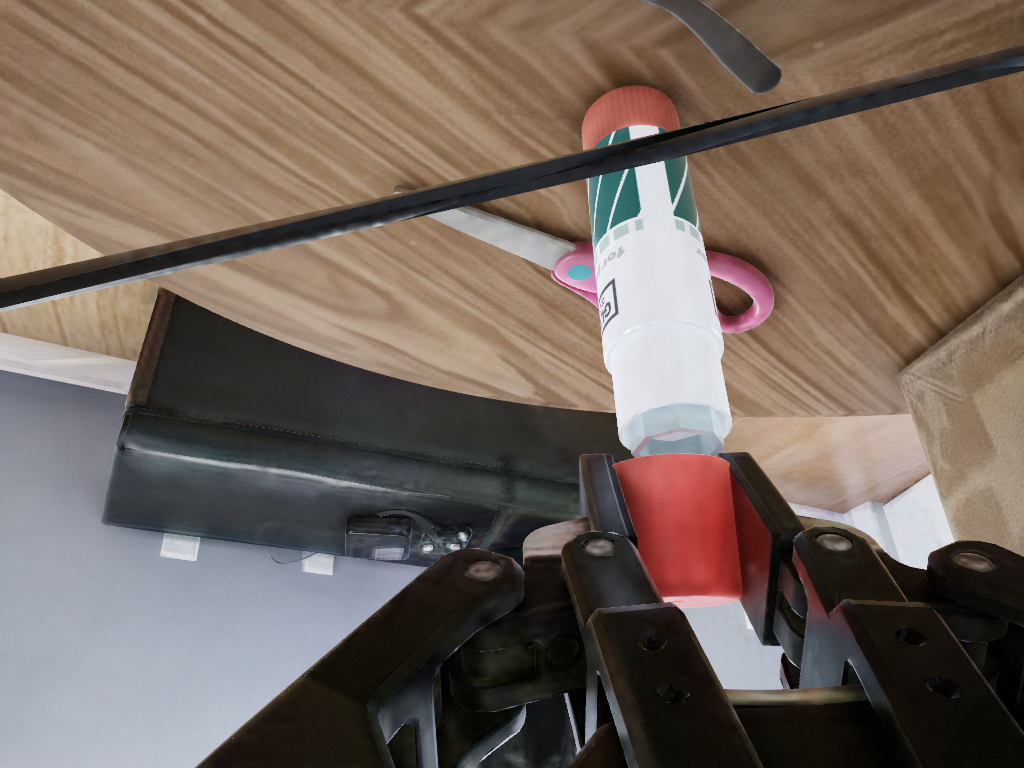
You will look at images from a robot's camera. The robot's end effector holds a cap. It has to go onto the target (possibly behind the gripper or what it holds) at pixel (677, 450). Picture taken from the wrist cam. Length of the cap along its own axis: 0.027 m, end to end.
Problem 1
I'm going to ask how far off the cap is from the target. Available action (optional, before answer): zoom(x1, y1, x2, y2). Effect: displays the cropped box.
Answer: zoom(520, 340, 840, 660)
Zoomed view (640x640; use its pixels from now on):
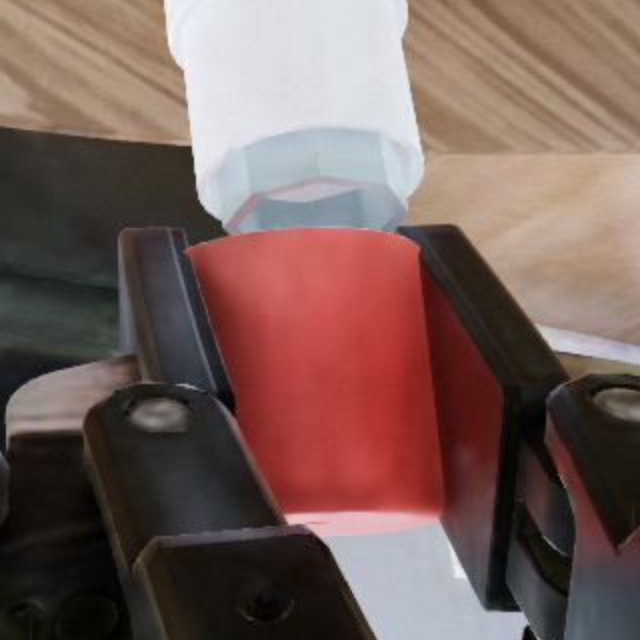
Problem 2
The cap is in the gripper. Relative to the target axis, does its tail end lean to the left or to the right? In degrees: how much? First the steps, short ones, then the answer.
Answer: Leading end at (291, 261)
20 mm back along its center line: (309, 457)
If it were straight, that would be at (316, 447)
The difference has a component of 9.0 px to the left
At about 10.36 px/mm, that's 9.0 / 10.36 = 0.9 mm
Its tail end leans asin(0.9 / 20) = 3° that way, so its leading end points to the right
Answer: Left, 3°
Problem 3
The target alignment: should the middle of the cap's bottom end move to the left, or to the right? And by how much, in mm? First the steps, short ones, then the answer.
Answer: Leading end at (291, 261), target at (315, 221)
Gap along the axis ≈ 3.0 mm
Pushed straight on, it lands at (287, 236)
Its miss has a component of 29.2 px to the left
Scale that way ≈ 9.78 px/mm
Offset = 29.2 / 9.78 = 3.0 mm
Answer: Right, 3.0 mm
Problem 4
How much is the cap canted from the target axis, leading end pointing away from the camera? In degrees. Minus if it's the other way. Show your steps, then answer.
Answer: If it were straight, the cap would be seen about 64° from end-on
It's seen about 75° from end-on
Its tail end leans 75 - 64 = 11° further from the camera, so its leading end points nearer to the camera
Answer: -11
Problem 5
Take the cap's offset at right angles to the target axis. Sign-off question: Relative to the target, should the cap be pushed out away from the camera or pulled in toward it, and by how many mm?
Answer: In toward the camera, 2.7 mm
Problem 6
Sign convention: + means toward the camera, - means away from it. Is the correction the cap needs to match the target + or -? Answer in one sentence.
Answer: The correction is +.
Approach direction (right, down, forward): [-0.02, -0.84, 0.54]
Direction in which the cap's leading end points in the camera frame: [-0.02, -0.93, 0.36]
